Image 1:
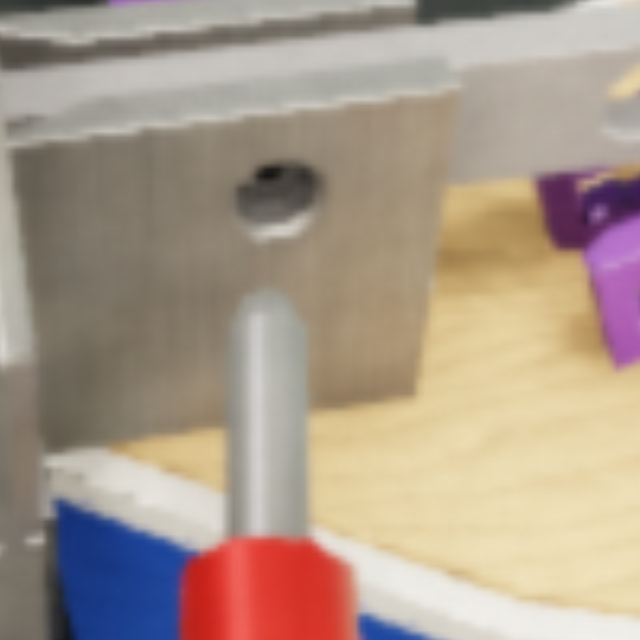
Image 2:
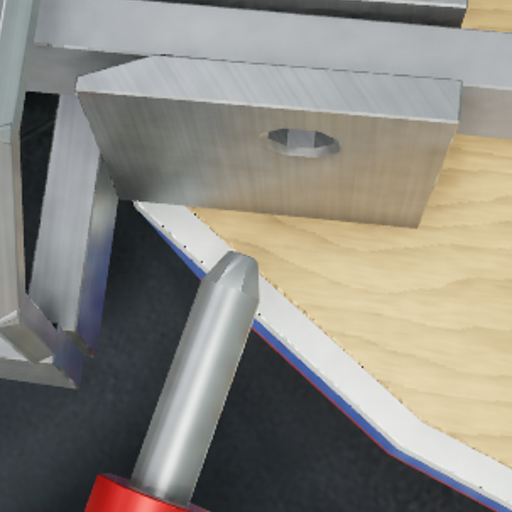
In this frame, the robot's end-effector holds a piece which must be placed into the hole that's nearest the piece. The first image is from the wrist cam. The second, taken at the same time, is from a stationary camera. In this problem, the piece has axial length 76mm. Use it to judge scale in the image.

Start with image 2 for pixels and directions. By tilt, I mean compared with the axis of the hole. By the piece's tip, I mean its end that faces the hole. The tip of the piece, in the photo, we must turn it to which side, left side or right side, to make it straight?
left

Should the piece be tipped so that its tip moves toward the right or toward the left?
Its tip should move toward the left.

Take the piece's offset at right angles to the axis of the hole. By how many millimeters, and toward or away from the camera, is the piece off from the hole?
2.4 mm toward the camera.

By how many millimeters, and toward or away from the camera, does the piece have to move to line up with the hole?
2.4 mm away from the camera.

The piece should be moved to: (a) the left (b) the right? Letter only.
b

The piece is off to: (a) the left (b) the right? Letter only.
a

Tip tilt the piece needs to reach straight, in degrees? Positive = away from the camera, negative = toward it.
+7°

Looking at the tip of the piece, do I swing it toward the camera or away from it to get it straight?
Away
